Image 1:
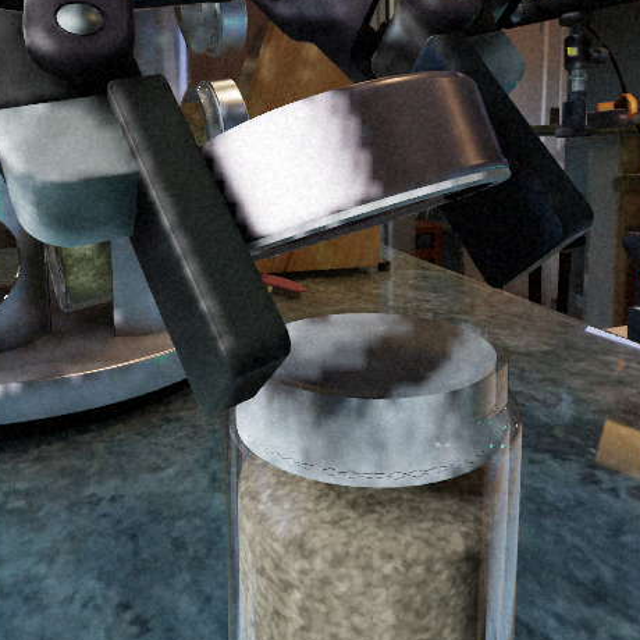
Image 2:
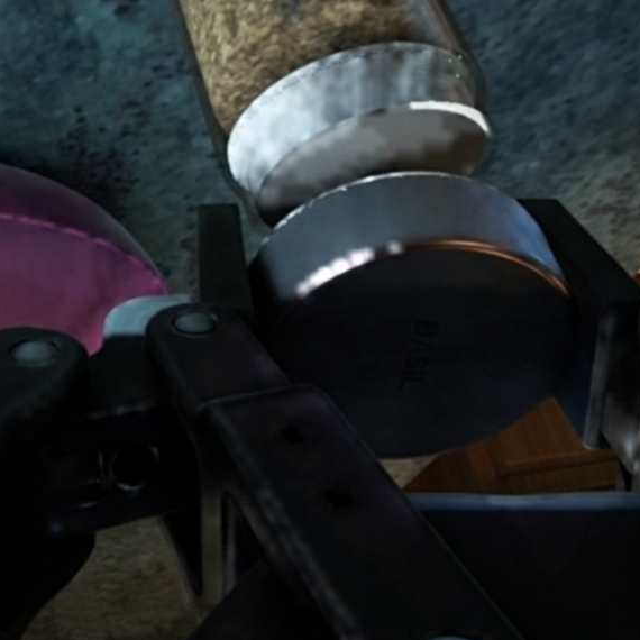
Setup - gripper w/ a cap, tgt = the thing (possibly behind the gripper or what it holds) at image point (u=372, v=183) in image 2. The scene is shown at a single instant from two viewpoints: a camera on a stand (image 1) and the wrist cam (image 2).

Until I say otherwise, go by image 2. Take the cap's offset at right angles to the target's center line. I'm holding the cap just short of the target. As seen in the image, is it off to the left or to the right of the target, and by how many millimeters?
To the left, 2.9 mm
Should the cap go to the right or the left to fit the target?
It should go to the right.
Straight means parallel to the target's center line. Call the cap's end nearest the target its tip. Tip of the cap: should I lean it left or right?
Left.
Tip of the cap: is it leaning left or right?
Right.
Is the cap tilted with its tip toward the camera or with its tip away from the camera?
It's tilted 19° with its tip away from the camera.
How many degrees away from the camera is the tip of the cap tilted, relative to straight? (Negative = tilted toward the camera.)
19°
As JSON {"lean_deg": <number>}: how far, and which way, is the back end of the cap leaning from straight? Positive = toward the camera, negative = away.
{"lean_deg": 19}
